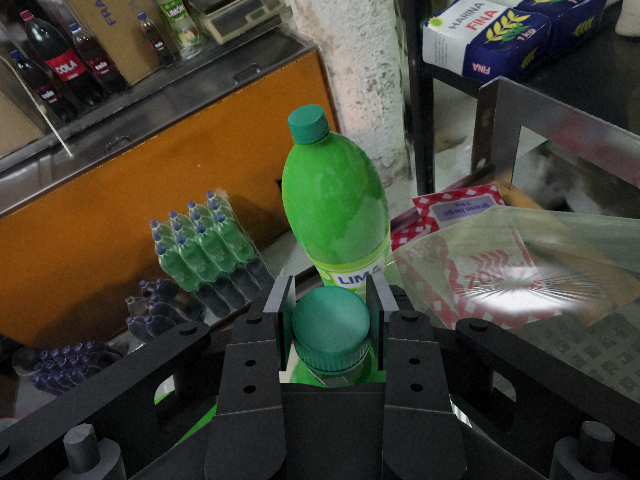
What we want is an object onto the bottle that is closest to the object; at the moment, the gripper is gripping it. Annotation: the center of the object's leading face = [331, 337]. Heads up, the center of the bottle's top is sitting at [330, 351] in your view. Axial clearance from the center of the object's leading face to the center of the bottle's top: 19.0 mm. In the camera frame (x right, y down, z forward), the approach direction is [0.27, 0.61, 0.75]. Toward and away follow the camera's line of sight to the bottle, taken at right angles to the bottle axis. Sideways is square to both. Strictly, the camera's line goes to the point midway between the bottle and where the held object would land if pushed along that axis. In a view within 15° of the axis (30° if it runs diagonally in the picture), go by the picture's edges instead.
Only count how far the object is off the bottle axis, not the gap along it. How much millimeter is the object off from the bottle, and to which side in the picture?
4 mm to the right
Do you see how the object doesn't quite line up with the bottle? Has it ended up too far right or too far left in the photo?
It's ended up too far right.
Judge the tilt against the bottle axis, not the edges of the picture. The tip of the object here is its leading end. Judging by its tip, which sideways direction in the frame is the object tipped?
Left
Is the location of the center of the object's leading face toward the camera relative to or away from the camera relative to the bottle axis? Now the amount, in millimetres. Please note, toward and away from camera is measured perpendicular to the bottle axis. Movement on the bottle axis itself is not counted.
toward, 4 mm
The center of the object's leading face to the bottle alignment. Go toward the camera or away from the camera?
away
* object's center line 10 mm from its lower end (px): [331, 325]
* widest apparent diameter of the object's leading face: 76 px
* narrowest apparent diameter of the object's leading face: 71 px
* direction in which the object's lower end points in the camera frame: [0.04, 0.65, 0.76]
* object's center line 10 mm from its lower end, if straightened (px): [325, 326]
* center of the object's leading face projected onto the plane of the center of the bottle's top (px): [341, 354]
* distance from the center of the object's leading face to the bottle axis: 6 mm
